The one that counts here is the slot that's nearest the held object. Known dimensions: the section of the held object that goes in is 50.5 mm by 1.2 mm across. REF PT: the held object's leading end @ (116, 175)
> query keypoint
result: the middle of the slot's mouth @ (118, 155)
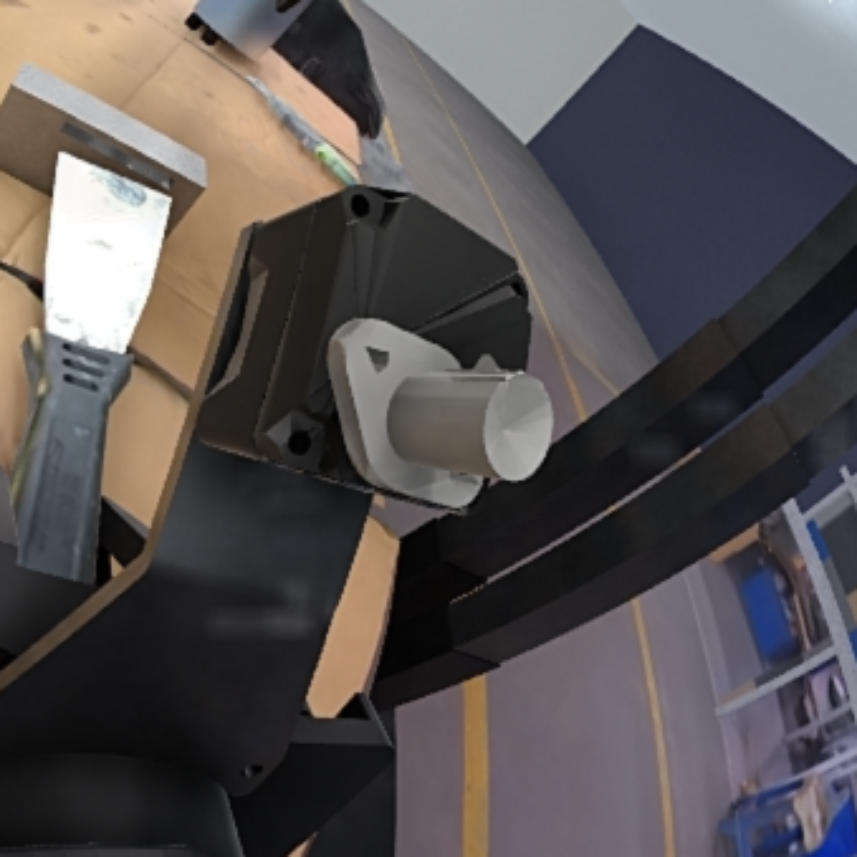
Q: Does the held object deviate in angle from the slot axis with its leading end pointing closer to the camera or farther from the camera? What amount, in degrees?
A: 5 degrees closer
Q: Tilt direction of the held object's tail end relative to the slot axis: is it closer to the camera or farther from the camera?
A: farther
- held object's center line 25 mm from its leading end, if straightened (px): (110, 208)
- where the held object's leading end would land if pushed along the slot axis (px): (119, 154)
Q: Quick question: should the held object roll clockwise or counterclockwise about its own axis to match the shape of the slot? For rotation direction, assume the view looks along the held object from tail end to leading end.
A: clockwise
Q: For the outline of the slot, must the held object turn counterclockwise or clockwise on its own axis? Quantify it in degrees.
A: 6 degrees clockwise
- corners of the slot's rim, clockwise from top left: (65, 121), (175, 180), (168, 189), (59, 130)
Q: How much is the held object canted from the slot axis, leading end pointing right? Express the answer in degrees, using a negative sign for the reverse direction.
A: 1
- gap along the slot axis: 17.8 mm
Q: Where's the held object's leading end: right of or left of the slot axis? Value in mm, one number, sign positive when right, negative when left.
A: 0.4
